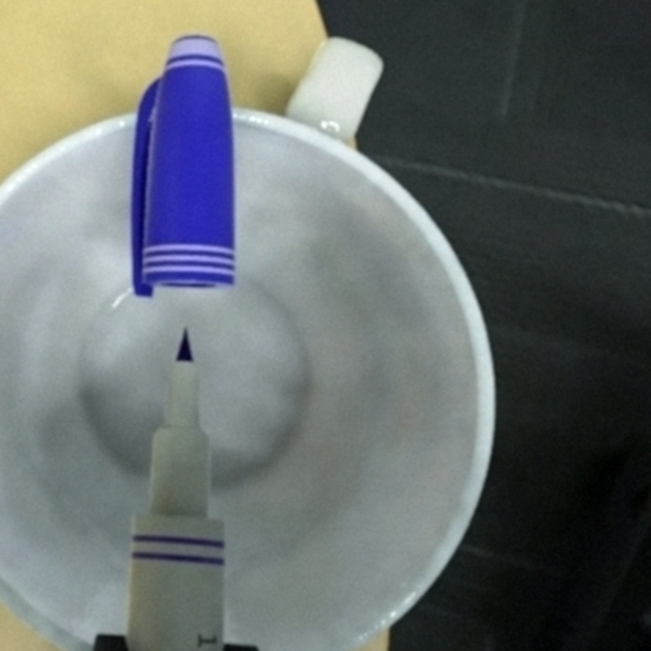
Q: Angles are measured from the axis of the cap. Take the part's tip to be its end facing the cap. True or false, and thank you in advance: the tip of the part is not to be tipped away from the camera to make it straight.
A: True
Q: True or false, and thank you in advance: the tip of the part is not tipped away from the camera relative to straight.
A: False
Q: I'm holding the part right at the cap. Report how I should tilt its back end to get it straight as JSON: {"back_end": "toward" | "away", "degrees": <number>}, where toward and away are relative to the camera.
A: {"back_end": "away", "degrees": 16}
